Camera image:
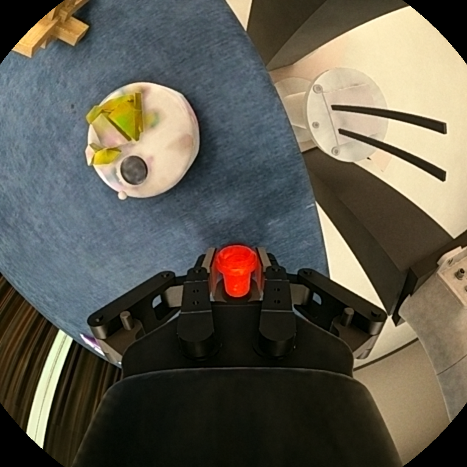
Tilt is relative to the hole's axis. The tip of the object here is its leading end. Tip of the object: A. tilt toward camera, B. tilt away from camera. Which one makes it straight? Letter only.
B

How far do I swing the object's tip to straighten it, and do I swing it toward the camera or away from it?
11°, away from the camera
